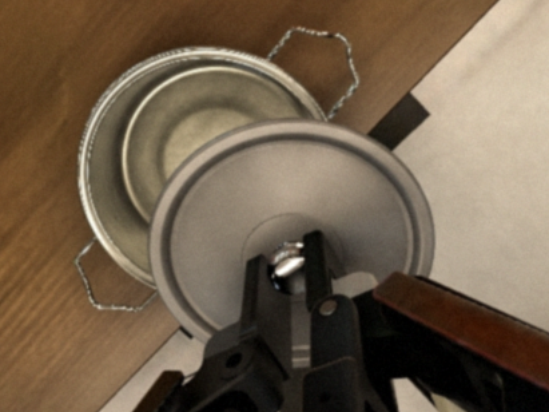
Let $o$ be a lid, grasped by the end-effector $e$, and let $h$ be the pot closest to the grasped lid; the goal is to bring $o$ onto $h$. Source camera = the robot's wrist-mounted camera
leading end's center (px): (290, 246)
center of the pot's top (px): (211, 181)
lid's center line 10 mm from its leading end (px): (291, 261)
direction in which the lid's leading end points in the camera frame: [-0.04, -0.39, 0.92]
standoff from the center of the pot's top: 21.8 mm
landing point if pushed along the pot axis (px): (288, 224)

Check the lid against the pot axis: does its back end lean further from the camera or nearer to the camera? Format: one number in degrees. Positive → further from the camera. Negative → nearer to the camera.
8.9

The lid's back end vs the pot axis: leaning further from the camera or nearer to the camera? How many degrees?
8.9° further

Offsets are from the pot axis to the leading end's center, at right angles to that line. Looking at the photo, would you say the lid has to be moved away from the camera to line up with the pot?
No

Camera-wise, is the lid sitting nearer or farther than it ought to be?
farther
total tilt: 9.0°
